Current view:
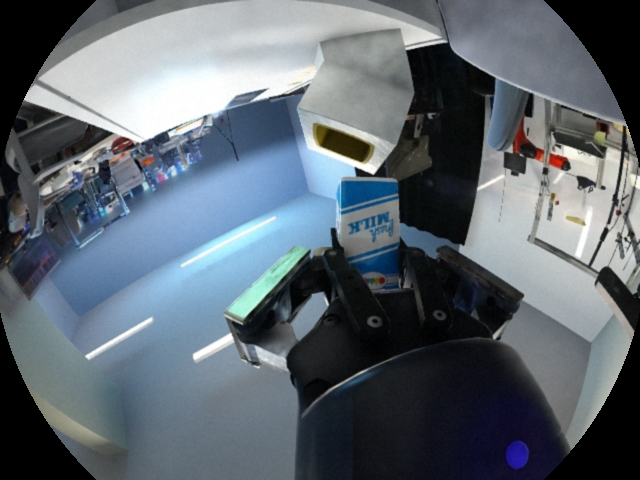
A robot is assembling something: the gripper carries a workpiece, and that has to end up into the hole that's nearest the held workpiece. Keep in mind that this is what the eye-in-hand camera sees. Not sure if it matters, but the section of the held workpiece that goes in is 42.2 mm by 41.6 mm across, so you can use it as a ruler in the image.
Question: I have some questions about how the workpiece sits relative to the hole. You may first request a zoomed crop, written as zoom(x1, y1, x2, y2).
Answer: zoom(270, 30, 500, 260)
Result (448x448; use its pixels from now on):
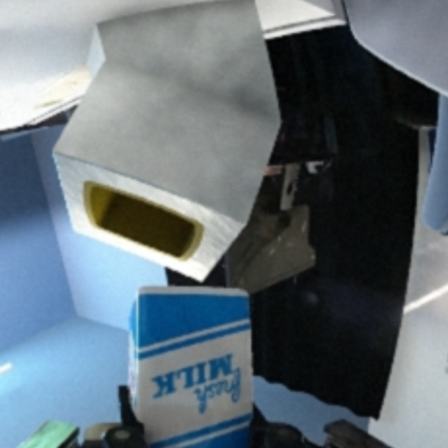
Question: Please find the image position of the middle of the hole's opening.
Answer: [140, 224]
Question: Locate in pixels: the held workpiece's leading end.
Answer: [183, 300]
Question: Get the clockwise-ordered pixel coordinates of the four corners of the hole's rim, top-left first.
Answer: [87, 181], [201, 224], [183, 260], [93, 225]
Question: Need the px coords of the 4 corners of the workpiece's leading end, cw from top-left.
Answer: [137, 283], [249, 288], [218, 313], [128, 311]
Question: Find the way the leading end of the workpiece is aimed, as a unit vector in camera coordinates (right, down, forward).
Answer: [0.00, -1.00, 0.01]
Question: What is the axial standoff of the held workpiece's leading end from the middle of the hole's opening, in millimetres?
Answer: 23 mm
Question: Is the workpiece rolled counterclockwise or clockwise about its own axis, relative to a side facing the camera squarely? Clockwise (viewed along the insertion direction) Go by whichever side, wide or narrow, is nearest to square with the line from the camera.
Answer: clockwise
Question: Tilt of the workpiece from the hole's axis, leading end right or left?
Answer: left
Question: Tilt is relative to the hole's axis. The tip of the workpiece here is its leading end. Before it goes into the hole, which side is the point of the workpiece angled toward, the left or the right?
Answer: It's angled toward the left.
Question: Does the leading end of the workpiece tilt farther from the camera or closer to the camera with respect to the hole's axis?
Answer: farther
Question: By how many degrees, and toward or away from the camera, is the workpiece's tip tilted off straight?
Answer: 3 degrees, away from the camera.
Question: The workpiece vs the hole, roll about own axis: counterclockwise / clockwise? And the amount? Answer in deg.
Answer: clockwise, 2°
